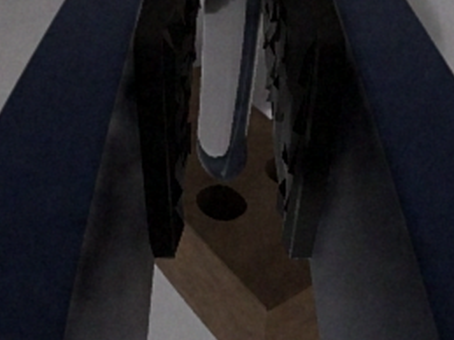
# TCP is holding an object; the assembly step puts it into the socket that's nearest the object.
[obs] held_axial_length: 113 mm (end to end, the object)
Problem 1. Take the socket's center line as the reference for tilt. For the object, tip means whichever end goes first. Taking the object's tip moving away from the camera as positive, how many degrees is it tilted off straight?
15°
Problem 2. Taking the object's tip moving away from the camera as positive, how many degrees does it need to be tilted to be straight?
-15°
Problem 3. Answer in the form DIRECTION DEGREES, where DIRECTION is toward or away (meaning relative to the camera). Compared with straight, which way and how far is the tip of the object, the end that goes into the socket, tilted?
away 15
